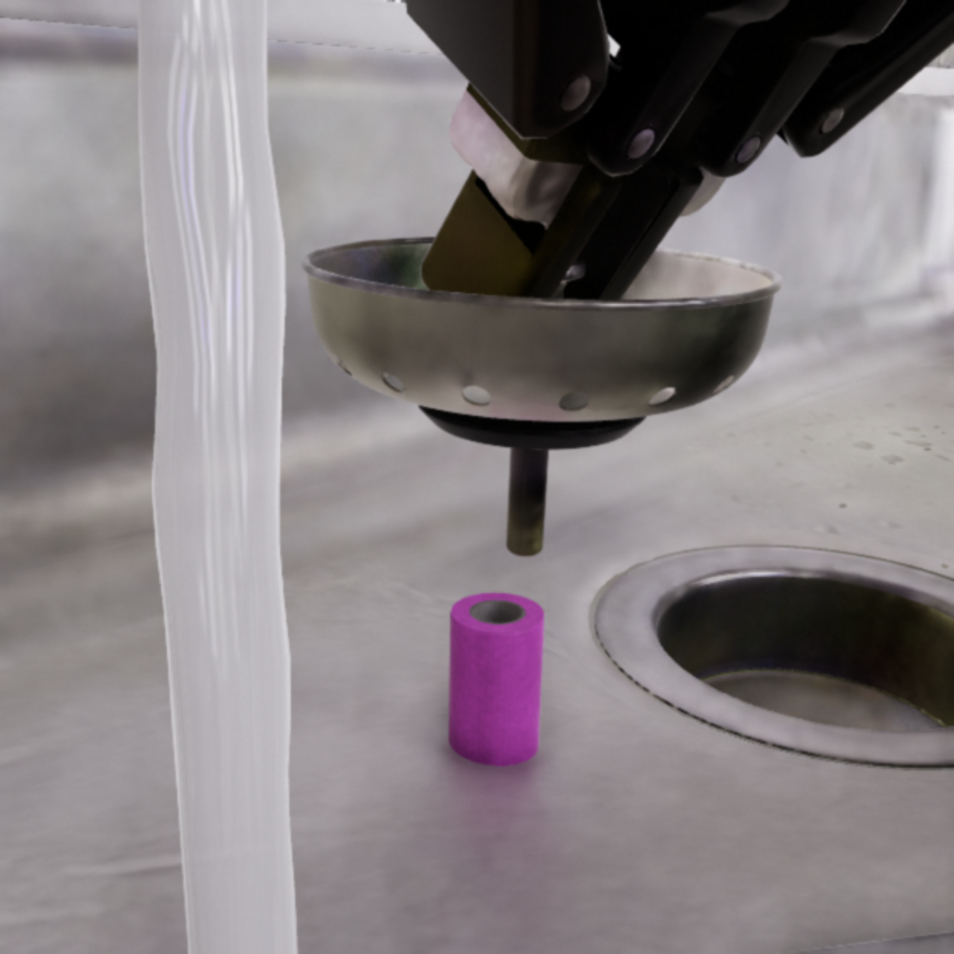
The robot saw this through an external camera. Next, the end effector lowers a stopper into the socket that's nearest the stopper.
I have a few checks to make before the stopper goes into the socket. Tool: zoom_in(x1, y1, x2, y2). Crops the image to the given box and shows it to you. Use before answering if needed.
zoom_in(270, 350, 630, 710)
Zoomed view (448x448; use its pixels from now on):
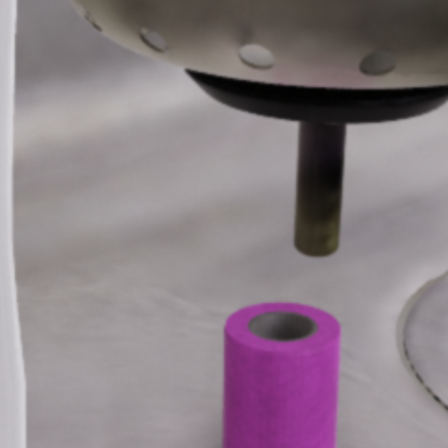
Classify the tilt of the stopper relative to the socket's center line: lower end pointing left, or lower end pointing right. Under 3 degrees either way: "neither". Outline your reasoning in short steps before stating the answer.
Lower end at (315, 251)
30 mm back along its center line: (326, 51)
If it were straight, that would be at (323, 51)
The difference has a component of 2.8 px right
At about 7.19 px/mm, that's 2.8 / 7.19 = 0.4 mm
Its upper end leans asin(0.4 / 30) = 1° that way, so its lower end points left
Answer: neither
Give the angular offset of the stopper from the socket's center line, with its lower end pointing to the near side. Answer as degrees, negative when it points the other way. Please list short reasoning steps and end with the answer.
Lower end at (315, 251)
30 mm back along its center line: (326, 51)
If it were straight, that would be at (323, 51)
The difference has a component of 0.3 px to the near side
At about 1.69 px/mm, that's 0.3 / 1.69 = 0.2 mm
Its upper end leans asin(0.2 / 30) = 0° that way
Answer: 0
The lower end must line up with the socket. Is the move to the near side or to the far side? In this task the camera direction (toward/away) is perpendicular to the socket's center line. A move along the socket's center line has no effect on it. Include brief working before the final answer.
Lower end at (315, 251), socket at (282, 326)
Gap along the axis ≈ 10.0 mm
Pushed straight in, it lands at (313, 313)
Its miss has a component of 13.4 px to the far side
Scale that way ≈ 2.91 px/mm
Offset = 13.4 / 2.91 = 4.6 mm
Answer: near side
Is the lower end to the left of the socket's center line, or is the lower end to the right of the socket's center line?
right
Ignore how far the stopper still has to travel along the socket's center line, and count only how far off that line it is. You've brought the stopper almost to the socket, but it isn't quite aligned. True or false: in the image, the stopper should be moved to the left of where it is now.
True
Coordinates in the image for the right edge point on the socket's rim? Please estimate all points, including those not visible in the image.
(313, 327)
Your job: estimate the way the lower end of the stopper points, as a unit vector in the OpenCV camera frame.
[-0.03, 0.95, 0.32]
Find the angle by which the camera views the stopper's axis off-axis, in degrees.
68 degrees
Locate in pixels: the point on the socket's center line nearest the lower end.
(284, 262)
